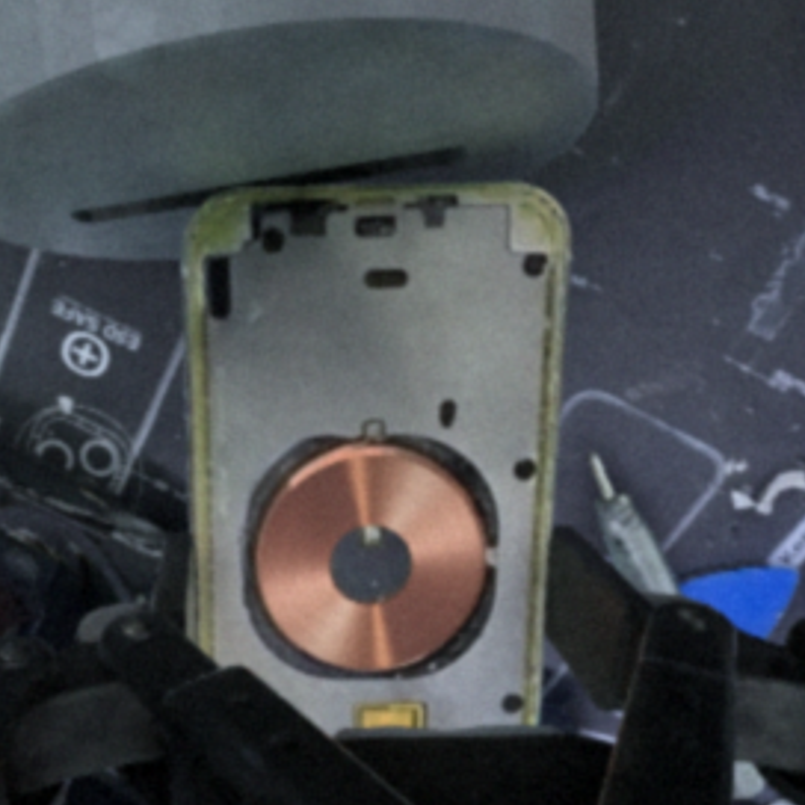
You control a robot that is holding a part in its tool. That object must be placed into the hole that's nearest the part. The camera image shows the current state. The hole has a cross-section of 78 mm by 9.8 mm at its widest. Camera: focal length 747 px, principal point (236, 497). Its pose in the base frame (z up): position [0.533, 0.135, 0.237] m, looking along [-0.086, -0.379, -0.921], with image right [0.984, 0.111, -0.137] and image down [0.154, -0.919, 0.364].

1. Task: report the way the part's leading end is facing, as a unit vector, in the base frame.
[-0.15, 0.97, -0.17]
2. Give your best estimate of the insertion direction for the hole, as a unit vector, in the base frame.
[-0.25, 0.93, -0.25]
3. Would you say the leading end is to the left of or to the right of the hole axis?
Right
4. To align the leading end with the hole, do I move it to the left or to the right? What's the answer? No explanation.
Left
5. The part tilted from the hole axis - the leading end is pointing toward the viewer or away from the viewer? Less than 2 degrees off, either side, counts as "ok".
Toward
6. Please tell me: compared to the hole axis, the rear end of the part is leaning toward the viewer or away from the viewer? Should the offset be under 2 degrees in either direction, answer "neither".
Away
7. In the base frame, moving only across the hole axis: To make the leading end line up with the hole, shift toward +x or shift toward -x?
-x
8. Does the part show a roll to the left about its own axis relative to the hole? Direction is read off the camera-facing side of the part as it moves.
No
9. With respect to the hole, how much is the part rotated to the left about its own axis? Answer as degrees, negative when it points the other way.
-9.1
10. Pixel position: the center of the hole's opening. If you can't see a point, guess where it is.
(260, 187)
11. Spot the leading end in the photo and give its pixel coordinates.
(376, 185)
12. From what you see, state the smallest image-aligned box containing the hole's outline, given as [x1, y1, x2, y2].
[65, 144, 470, 224]
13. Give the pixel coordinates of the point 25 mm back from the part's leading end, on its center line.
(373, 318)
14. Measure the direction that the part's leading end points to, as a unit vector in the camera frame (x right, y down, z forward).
[-0.02, -0.98, -0.20]
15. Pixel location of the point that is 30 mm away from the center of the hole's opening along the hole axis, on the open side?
(276, 342)
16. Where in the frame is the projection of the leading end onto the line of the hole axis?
(262, 201)
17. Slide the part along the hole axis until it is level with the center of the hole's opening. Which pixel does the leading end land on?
(374, 171)
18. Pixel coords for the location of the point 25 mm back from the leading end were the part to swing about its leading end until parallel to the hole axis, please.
(387, 316)
